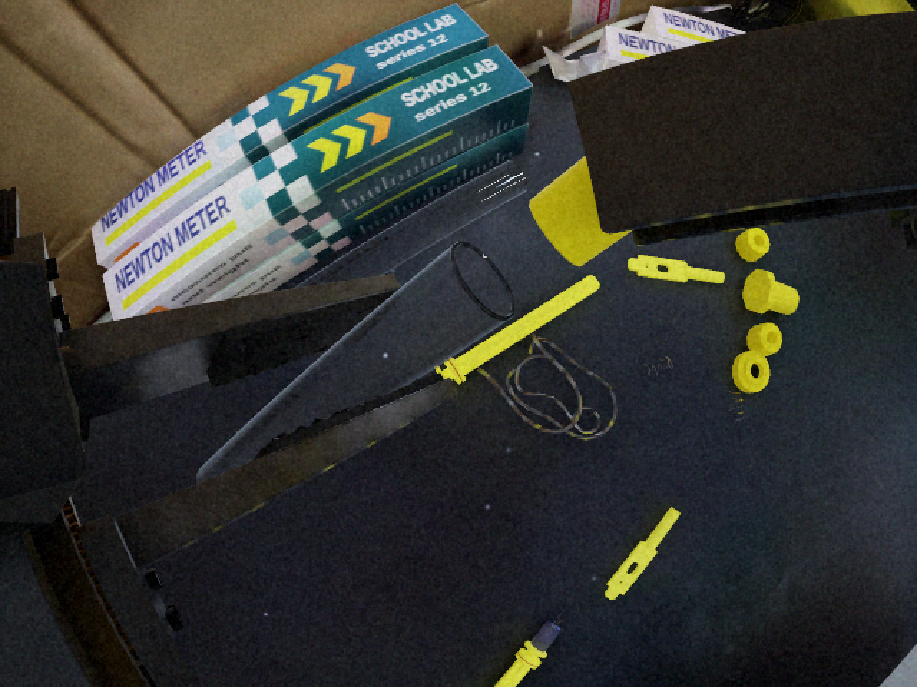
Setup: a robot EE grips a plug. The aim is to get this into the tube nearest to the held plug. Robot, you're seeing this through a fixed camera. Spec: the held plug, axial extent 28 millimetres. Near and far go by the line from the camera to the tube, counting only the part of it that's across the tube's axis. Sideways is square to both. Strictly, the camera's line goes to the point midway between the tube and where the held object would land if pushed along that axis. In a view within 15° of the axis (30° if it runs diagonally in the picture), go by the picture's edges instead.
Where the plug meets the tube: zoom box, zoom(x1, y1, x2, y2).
zoom(410, 140, 660, 390)
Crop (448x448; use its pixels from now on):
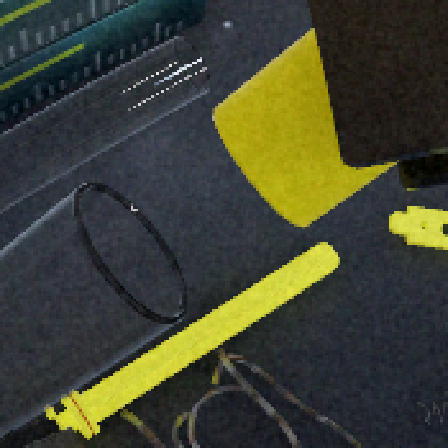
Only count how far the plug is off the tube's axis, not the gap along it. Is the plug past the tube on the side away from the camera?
Yes
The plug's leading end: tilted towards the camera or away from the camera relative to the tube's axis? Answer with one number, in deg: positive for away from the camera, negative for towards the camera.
0
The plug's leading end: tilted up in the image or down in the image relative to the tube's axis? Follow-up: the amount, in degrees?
2° down
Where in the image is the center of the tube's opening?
(135, 250)
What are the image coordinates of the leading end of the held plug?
(260, 167)
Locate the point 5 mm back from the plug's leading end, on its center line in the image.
(296, 140)
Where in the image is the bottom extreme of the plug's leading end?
(304, 227)
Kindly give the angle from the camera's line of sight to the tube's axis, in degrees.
67
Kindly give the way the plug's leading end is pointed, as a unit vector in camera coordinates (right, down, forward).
[-0.70, 0.51, 0.51]
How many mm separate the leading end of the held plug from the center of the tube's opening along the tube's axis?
16.4 mm
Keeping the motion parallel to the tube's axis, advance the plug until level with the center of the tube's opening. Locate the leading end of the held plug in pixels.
(146, 249)
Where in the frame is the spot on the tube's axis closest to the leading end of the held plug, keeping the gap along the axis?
(251, 165)
